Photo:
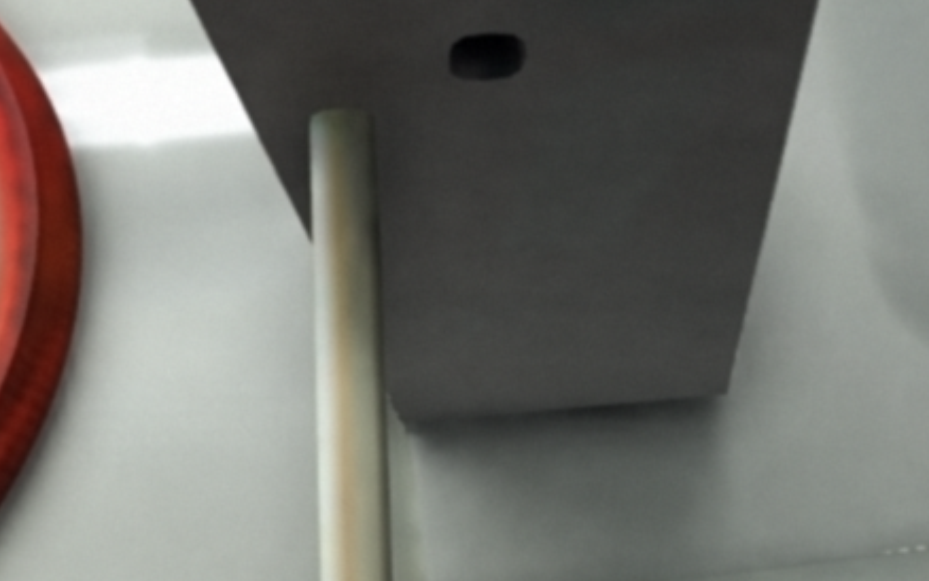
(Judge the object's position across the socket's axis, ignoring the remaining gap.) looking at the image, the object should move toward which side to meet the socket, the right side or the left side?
the right side
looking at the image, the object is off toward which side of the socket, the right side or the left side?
the left side
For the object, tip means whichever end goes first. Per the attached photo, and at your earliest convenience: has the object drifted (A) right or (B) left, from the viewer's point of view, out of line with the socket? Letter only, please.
B
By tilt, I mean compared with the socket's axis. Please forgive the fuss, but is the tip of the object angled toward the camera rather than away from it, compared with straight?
Yes
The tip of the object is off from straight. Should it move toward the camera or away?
away
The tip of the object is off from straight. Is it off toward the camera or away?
toward
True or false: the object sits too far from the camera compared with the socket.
True
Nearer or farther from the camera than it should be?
farther
